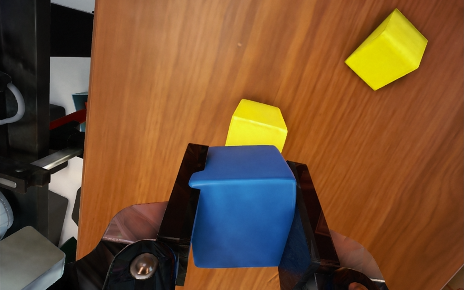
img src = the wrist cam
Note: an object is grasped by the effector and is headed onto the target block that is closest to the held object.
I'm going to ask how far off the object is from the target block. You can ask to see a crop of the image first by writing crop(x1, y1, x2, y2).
crop(140, 90, 330, 280)
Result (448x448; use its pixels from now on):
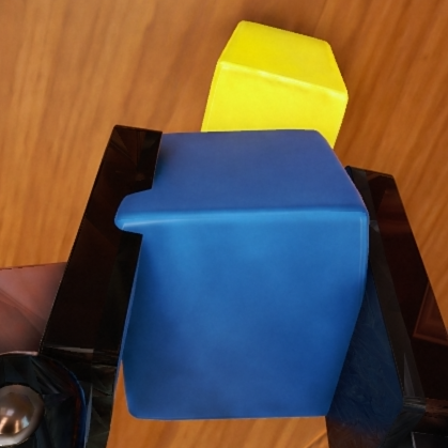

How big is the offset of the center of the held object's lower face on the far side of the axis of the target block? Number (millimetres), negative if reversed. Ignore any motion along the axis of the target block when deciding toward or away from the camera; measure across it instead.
4

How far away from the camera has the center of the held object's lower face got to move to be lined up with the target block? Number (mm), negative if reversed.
-4

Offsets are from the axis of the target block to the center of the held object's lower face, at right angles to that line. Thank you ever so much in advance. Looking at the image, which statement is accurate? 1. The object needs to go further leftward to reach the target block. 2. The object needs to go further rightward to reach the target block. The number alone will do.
2

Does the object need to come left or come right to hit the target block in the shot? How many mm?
Right, 4 mm

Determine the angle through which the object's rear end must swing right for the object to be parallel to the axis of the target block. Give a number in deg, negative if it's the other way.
-7

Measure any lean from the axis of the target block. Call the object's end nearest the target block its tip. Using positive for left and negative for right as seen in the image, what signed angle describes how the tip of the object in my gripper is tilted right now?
7°

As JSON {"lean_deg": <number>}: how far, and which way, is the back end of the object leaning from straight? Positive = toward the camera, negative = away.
{"lean_deg": 2}

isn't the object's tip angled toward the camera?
no

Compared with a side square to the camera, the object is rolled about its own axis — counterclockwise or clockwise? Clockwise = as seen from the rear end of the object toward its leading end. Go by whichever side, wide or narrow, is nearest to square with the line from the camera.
clockwise

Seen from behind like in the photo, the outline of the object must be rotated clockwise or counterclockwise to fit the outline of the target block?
clockwise

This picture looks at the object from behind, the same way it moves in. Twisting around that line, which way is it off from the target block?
Counterclockwise.

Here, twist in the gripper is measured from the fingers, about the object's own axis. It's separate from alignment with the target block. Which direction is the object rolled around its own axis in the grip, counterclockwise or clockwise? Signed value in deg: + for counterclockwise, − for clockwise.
13

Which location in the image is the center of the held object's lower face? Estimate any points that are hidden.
[232, 210]

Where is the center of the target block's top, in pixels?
[266, 140]

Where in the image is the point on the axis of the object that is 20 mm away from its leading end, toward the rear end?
[237, 275]

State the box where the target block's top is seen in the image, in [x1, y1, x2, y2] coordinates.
[188, 59, 352, 214]

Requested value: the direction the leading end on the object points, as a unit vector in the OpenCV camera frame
[-0.01, -0.31, 0.95]

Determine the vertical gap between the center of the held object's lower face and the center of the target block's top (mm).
27

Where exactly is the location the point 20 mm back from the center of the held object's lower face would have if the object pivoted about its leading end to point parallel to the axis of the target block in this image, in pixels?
[218, 278]

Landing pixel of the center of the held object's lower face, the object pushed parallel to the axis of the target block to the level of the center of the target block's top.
[243, 152]
